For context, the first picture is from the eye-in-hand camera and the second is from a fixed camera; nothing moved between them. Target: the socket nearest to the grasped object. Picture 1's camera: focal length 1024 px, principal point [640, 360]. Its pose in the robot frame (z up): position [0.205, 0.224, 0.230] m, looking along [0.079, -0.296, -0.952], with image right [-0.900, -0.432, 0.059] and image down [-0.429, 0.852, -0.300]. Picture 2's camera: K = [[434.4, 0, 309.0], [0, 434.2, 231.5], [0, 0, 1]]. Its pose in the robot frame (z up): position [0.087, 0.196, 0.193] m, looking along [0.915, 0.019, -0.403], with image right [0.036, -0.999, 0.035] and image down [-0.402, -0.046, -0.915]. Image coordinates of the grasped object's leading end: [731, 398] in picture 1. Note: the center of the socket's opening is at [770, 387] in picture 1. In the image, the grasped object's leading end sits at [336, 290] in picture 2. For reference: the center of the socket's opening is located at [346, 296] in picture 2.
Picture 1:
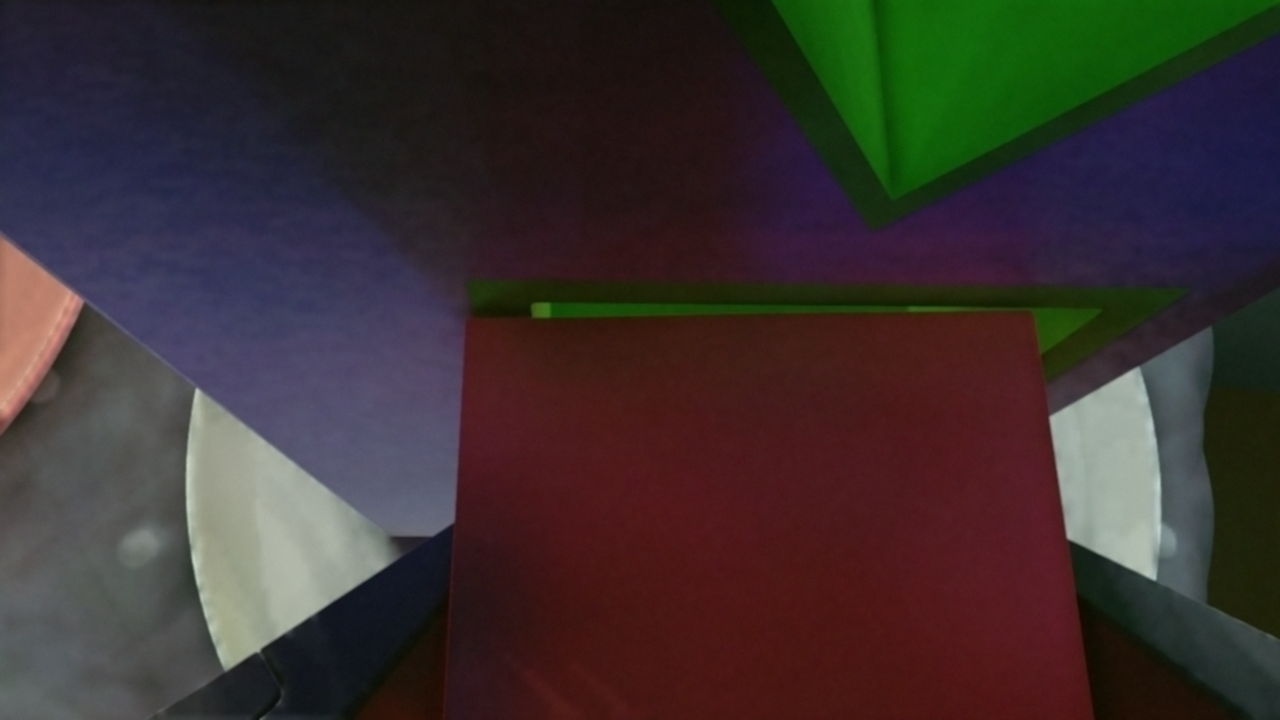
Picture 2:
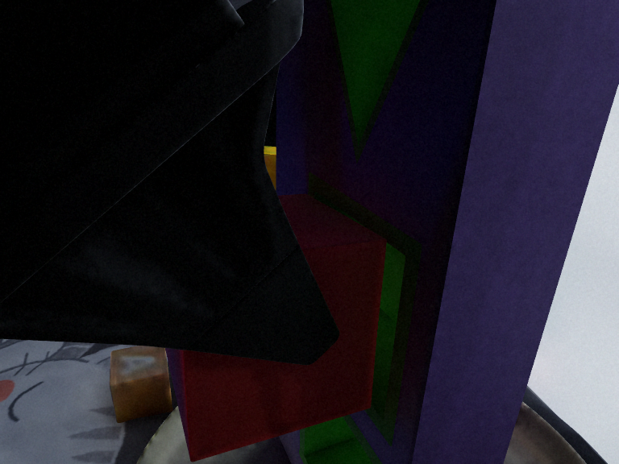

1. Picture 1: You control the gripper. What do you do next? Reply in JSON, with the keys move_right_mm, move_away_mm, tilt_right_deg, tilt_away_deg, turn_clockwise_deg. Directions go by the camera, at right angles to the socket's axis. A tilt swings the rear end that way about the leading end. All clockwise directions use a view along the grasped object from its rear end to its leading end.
{"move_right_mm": 4.3, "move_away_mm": 0.7, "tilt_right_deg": 0, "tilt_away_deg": 2, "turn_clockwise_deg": 5}

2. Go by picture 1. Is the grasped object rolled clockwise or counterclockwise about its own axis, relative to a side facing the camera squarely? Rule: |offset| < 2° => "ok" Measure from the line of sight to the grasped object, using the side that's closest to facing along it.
Clockwise
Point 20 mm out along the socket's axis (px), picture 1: [779, 571]
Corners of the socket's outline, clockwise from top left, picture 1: [530, 302], [1106, 308], [919, 440], [547, 440]
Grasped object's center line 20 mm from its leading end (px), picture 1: [737, 582]
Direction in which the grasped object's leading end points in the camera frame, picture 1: [0.00, -0.94, 0.33]
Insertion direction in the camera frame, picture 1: [-0.01, -0.95, 0.30]
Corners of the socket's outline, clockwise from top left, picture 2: [314, 190], [406, 255], [383, 420], [309, 321]
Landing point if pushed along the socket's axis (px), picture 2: [339, 289]
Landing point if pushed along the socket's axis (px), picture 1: [730, 387]

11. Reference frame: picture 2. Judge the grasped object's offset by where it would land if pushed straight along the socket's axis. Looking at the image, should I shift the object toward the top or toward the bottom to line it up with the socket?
Shift it toward the bottom of the image.
